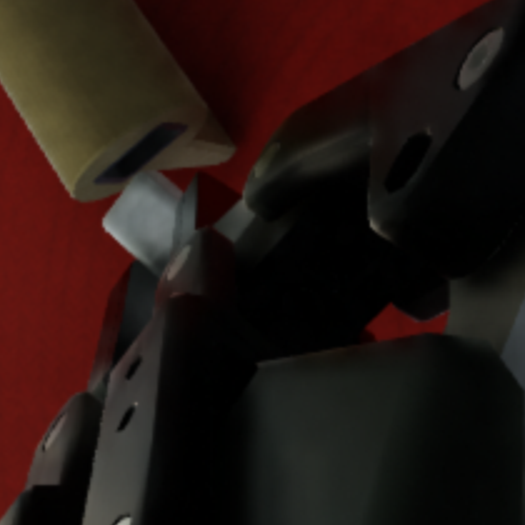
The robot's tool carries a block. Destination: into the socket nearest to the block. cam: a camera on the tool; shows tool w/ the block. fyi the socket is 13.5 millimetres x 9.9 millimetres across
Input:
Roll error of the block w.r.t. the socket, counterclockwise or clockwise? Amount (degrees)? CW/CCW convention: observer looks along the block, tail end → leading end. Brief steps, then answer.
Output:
Across its leading end, its midline runs from [106, 222] to [147, 167]
Matched to the socket, that would run from [107, 222] to [147, 167]
So it's rolled about 2° clockwise
Answer: 2° clockwise

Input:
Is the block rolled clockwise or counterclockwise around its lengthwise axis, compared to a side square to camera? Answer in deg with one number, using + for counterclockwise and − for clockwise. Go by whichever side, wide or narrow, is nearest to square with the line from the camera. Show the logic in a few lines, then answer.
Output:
Across its leading end, its midline runs from [106, 222] to [147, 167]
Square to the camera, that would run from [103, 222] to [150, 168]
So it's rolled about 17° counterclockwise
Answer: 17

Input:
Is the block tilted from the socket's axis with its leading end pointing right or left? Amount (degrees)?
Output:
14° left

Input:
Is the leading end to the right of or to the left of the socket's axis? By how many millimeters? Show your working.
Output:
Leading end at [127, 195], socket at [141, 153]
Gap along the axis ≈ 4.6 mm
Pushed straight in, it lands at [113, 173]
Its miss has a component of 34.6 px left
Scale that way ≈ 5.93 px/mm
Offset = 34.6 / 5.93 = 5.8 mm
Answer: 5.8 mm left
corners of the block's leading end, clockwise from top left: [138, 167], [157, 166], [116, 221], [96, 224]
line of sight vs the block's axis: 73°
